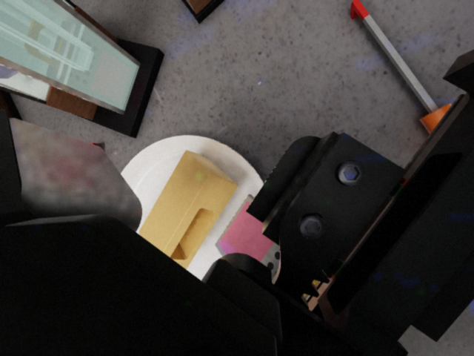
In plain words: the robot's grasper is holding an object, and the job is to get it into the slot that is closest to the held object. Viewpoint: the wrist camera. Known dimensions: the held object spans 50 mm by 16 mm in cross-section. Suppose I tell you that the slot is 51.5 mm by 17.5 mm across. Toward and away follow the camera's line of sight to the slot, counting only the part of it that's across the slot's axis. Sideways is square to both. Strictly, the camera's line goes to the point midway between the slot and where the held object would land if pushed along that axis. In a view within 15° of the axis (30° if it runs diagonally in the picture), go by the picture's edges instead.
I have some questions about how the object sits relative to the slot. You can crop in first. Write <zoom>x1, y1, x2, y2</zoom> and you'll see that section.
<zoom>110, 90, 300, 280</zoom>
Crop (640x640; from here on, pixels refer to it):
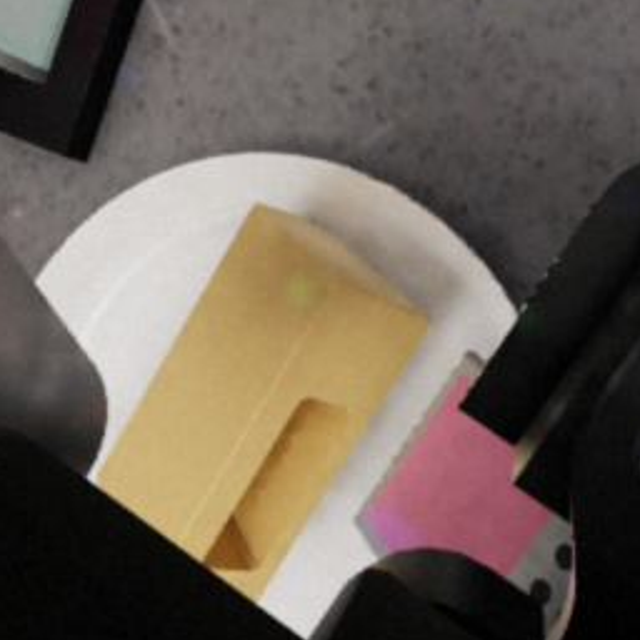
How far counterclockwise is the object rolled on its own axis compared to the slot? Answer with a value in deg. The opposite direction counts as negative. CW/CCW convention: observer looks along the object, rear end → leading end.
-1
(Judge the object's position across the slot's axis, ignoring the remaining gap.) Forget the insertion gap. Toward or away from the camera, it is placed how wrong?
Too much toward the camera
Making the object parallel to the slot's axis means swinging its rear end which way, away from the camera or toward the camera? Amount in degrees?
toward, 1°
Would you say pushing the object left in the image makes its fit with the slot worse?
No
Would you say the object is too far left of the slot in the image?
No
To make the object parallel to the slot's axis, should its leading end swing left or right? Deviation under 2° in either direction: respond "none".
none
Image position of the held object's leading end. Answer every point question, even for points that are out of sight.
[426, 441]
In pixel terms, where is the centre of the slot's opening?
[278, 488]
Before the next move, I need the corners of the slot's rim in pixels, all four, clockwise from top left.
[303, 395], [356, 410], [256, 571], [198, 568]
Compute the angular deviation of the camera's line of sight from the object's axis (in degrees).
52°
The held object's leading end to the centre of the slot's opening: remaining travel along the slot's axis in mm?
21.9 mm
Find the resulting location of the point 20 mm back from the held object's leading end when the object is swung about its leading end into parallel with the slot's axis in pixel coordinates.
[477, 495]
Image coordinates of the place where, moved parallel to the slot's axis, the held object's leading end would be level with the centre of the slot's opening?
[381, 392]
